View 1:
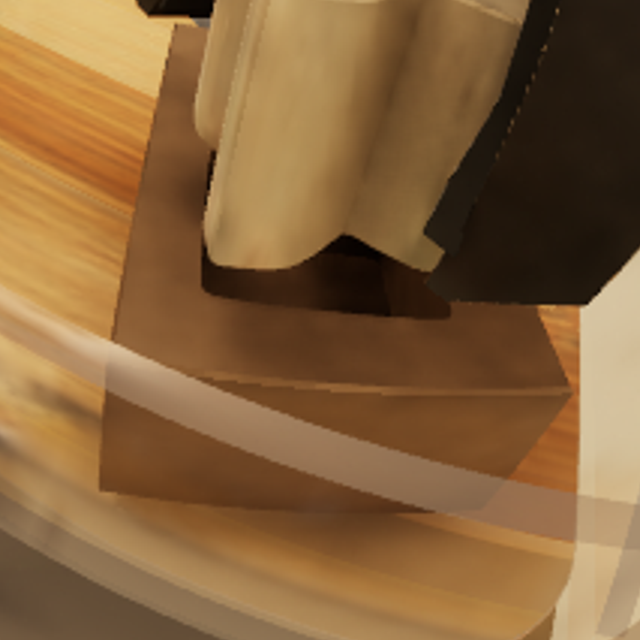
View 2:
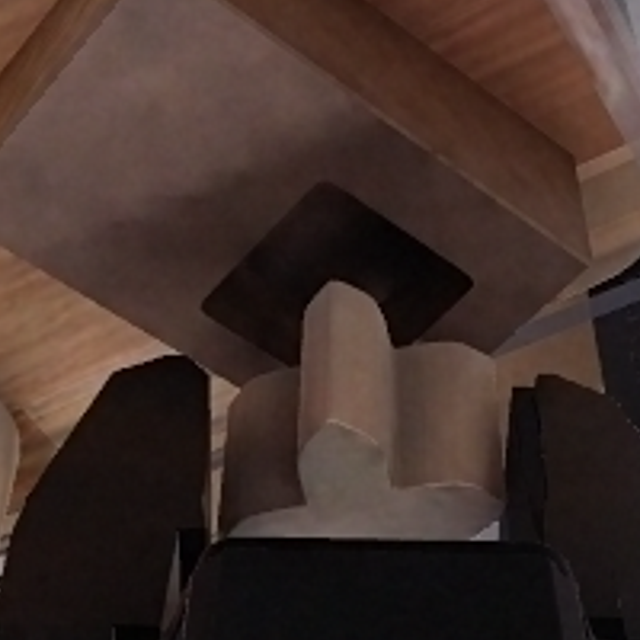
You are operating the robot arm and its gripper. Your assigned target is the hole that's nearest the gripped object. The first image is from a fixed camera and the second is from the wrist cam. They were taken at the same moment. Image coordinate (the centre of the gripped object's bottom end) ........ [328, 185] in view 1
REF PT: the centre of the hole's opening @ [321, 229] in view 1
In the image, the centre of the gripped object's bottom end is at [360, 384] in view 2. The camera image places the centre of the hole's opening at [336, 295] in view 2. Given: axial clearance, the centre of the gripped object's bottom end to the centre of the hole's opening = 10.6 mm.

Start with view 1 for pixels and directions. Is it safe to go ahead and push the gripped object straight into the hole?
Not yet. Roll the gripped object 7° clockwise, as seen from its tail end. Shift the gripped object 1 mm right and 6 mm to the far side. Then push it straight in.
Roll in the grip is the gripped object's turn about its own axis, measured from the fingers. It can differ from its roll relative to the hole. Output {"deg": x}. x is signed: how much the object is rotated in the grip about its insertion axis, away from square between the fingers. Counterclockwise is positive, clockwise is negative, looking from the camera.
{"deg": -31}
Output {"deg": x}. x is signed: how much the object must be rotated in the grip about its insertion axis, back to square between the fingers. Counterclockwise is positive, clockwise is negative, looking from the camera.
{"deg": 31}
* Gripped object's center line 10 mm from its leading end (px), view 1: [355, 98]
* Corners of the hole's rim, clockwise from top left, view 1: [209, 145], [411, 177], [455, 321], [199, 294]
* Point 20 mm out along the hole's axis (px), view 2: [334, 400]
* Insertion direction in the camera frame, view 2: [-0.02, -0.62, 0.78]
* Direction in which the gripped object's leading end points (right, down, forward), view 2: [-0.02, -0.63, 0.78]
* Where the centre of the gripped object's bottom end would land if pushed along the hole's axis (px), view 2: [360, 330]
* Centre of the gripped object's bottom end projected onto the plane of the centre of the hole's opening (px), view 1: [303, 263]
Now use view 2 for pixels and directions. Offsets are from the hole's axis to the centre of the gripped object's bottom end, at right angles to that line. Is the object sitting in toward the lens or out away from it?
out
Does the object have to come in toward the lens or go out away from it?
in
